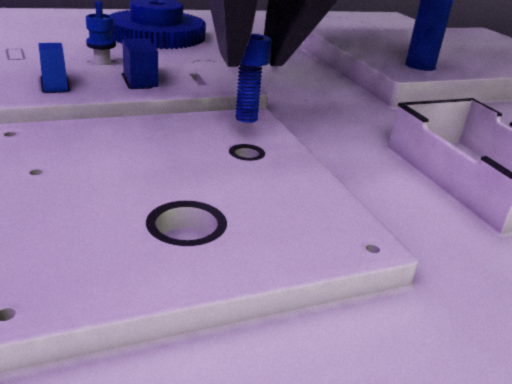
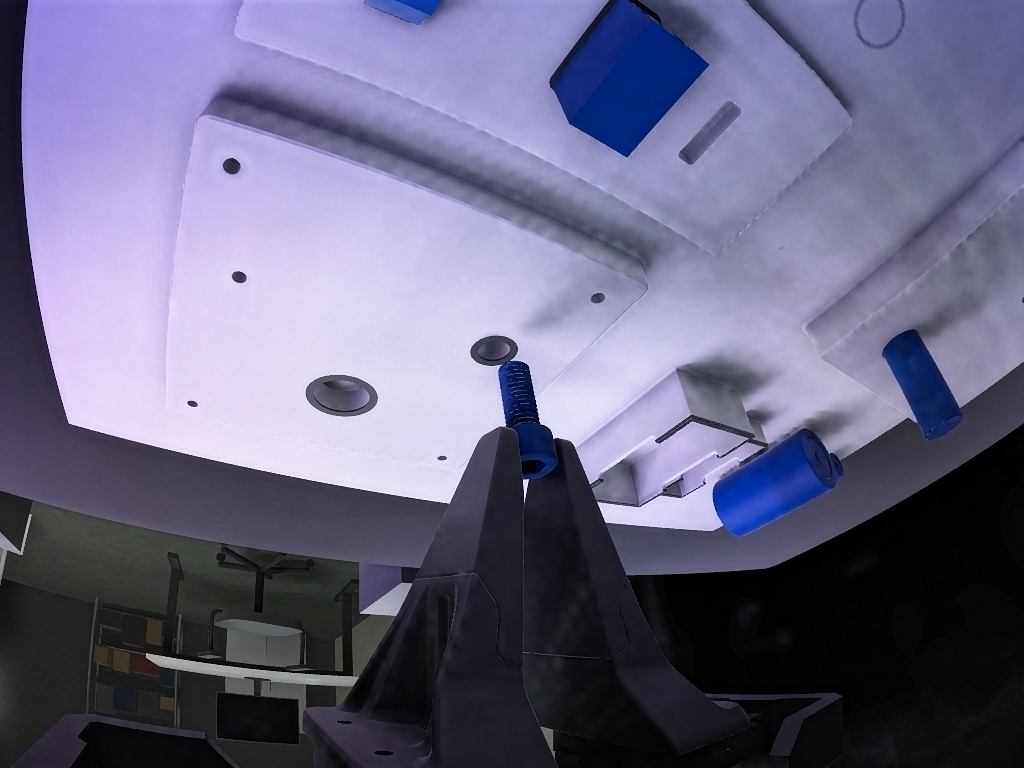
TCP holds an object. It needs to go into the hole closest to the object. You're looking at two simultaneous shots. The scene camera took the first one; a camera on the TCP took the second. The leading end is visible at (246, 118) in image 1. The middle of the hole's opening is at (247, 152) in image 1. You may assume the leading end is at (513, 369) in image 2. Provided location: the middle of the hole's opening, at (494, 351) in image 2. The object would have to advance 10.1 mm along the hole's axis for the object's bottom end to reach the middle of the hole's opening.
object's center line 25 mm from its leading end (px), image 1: (252, 47)
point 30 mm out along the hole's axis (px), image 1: (254, 69)
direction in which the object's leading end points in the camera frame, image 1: [-0.08, 0.88, 0.47]
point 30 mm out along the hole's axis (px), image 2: (504, 448)
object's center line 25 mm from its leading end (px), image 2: (528, 454)
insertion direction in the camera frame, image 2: [-0.11, -0.81, 0.58]
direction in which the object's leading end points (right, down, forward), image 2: [-0.13, -0.79, 0.60]
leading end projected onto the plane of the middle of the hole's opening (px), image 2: (509, 339)
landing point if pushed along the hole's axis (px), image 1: (244, 144)
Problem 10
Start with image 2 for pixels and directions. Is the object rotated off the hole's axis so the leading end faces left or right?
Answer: left
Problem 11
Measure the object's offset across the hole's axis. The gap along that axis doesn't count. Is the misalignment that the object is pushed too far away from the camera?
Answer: No
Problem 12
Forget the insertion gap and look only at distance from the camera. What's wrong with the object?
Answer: Too close to the camera.
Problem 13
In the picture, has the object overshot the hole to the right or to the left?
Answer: It has overshot to the right.
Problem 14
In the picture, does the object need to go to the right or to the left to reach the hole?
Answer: It needs to go to the left.
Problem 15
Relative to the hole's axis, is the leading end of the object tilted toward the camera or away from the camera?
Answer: away
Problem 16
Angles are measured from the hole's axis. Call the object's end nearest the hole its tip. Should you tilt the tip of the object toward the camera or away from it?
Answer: toward
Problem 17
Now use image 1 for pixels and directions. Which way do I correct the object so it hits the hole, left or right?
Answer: right
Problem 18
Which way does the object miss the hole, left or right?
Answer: left
